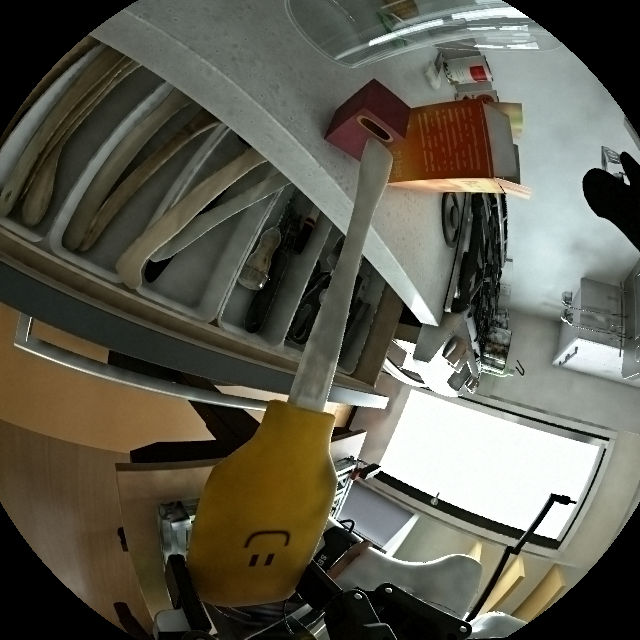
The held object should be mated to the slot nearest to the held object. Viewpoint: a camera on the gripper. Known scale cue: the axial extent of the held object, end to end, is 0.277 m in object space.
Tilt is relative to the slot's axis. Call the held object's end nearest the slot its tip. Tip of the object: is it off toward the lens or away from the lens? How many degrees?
Away from the lens, 14°
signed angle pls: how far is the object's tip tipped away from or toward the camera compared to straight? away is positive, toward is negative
+14°
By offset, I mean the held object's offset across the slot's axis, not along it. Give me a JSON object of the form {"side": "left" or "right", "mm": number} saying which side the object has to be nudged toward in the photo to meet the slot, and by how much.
{"side": "left", "mm": 7}
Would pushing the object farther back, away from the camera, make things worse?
Yes
